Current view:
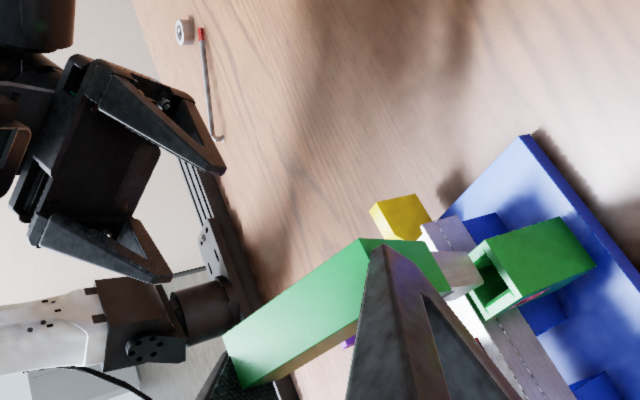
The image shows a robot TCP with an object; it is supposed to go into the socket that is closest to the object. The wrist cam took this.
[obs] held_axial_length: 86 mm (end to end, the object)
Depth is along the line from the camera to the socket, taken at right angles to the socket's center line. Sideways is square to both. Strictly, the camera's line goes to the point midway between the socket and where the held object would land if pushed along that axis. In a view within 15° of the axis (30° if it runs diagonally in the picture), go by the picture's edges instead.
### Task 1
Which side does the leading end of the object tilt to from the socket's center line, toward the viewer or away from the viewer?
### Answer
Away
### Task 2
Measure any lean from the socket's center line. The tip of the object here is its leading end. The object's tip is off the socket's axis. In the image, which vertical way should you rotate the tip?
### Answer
Up
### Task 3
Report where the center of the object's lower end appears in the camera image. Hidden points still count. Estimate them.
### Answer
(465, 275)
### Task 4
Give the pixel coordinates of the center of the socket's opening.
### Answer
(485, 281)
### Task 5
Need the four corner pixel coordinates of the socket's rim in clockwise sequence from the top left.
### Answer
(463, 272), (485, 254), (509, 290), (484, 307)
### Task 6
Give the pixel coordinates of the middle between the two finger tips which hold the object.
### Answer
(312, 311)
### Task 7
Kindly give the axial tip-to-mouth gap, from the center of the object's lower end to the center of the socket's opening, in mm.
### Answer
8 mm
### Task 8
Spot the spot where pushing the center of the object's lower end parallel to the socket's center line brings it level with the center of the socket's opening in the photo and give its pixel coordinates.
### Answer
(479, 270)
